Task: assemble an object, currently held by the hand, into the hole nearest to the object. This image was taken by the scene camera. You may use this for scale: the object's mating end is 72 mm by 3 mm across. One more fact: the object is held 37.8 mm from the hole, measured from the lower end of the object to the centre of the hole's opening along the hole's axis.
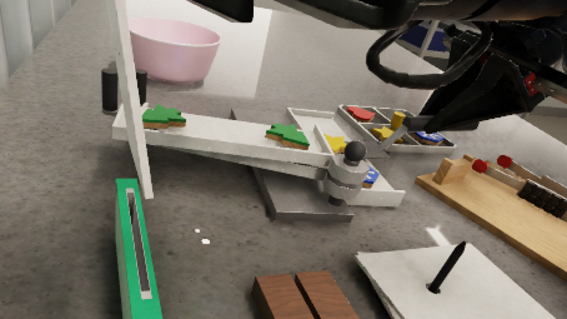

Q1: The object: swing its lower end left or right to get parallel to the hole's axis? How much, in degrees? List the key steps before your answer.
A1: Lower end at [139, 166]
50 mm back along its center line: [119, 36]
If it were straight, that would be at [144, 42]
The difference has a component of 26.6 px left
At about 2.89 px/mm, that's 26.6 / 2.89 = 9.2 mm
Its back end leans asin(9.2 / 50) = 11° that way, so its lower end points right
=> left, 11°
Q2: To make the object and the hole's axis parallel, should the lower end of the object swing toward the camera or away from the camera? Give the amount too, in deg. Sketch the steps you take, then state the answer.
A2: If it were straight, the object would be seen about 60° from end-on
It's seen about 71° from end-on
Its back end leans 71 - 60 = 11° away from the camera, so its lower end points toward the camera
=> away, 11°
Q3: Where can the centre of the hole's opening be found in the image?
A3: [136, 235]
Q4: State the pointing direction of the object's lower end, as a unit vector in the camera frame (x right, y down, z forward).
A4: [0.04, 0.88, 0.47]
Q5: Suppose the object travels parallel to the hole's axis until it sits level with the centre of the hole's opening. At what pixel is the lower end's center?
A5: [136, 235]
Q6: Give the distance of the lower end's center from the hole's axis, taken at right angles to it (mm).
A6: 0.3 mm
